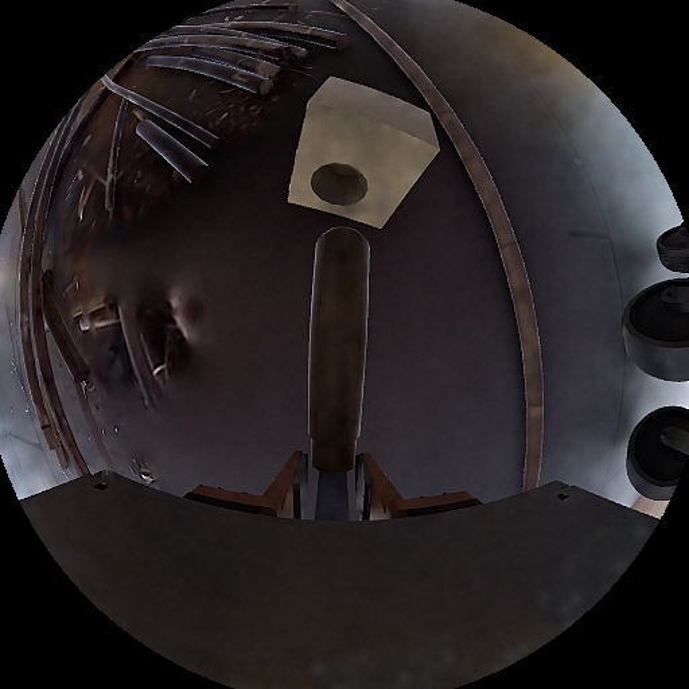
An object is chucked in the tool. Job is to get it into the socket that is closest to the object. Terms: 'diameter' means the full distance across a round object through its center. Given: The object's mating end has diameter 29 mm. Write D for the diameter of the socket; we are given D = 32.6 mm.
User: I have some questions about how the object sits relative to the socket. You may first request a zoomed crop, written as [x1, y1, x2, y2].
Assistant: [190, 80, 520, 410]
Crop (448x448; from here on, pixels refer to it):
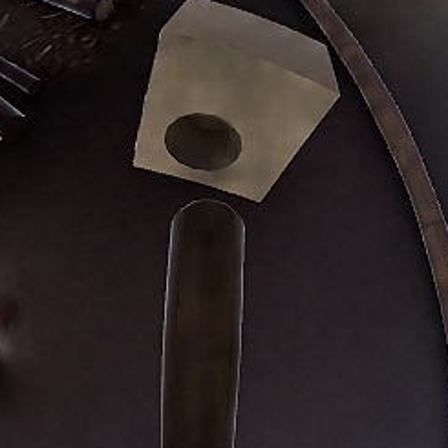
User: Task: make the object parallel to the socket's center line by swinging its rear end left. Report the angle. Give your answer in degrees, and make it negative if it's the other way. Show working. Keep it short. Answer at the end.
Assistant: Leading end at [208, 212]
50 mm back along its center line: [202, 332]
If it were straight, that would be at [188, 325]
The difference has a component of 16.4 px right
At about 2.84 px/mm, that's 16.4 / 2.84 = 5.8 mm
Its rear end leans asin(5.8 / 50) = 7° that way, so its leading end points left
Answer: 7
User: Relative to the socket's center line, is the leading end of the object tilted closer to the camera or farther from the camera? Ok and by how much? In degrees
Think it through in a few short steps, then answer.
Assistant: Leading end at [208, 212]
50 mm back along its center line: [202, 332]
If it were straight, that would be at [188, 325]
The difference has a component of 6.0 px farther from the camera
At about 0.96 px/mm, that's 6.0 / 0.96 = 6.2 mm
Its rear end leans asin(6.2 / 50) = 7° that way, so its leading end points closer to the camera
Answer: 7° closer
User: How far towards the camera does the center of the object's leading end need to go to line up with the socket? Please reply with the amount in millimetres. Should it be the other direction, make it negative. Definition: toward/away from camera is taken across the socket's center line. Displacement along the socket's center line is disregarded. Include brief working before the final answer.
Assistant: Leading end at [208, 212], socket at [202, 143]
Gap along the axis ≈ 25.1 mm
Pushed straight in, it lands at [216, 171]
Its miss has a component of 24.4 px farther from the camera
Scale that way ≈ 1.65 px/mm
Offset = 24.4 / 1.65 = 14.8 mm
Answer: 14.8
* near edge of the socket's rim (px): [208, 113]
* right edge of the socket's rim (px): [241, 152]
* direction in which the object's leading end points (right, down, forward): [0.04, -0.99, 0.12]
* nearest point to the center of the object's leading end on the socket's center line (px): [192, 184]
